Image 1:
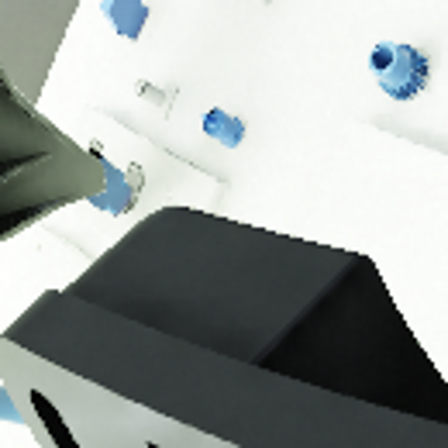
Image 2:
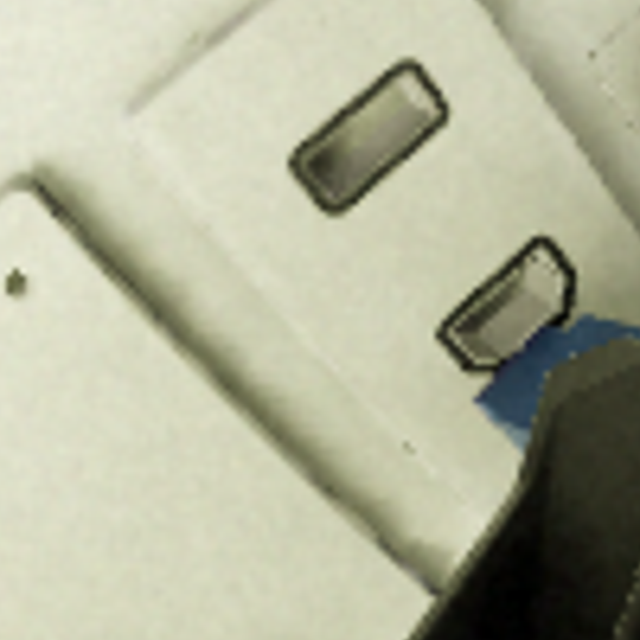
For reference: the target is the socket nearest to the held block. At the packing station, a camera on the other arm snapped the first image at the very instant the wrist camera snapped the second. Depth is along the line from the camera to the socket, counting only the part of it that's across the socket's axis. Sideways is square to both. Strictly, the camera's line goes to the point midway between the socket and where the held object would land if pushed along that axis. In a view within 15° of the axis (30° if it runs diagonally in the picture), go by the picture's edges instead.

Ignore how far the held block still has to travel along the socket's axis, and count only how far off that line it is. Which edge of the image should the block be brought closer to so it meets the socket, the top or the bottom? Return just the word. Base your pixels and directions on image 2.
top
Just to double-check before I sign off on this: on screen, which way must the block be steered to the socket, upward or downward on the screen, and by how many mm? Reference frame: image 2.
Upward, 7.2 mm
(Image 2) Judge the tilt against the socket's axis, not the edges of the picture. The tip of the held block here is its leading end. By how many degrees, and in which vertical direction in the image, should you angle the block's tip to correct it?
12.2° up
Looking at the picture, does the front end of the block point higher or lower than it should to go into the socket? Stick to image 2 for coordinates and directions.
lower
